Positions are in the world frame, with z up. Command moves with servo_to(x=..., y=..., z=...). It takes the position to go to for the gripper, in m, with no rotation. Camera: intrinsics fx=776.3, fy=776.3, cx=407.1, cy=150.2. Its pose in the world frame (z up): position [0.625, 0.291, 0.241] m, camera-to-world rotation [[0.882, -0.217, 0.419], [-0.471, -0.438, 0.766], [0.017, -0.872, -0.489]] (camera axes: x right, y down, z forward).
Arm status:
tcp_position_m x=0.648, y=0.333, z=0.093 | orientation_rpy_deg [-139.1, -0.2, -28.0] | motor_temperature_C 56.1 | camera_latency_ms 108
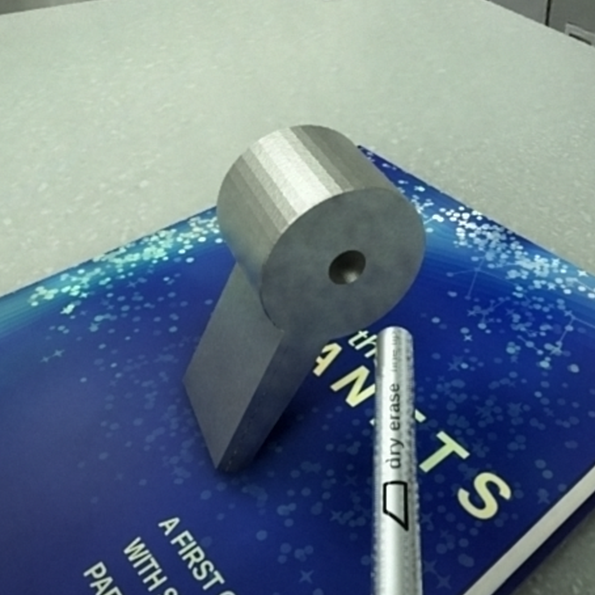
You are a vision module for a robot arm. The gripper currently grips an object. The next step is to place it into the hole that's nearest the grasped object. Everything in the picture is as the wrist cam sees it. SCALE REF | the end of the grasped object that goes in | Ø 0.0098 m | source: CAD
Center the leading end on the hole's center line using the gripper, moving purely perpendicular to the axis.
servo_to(x=0.647, y=0.333, z=0.098)
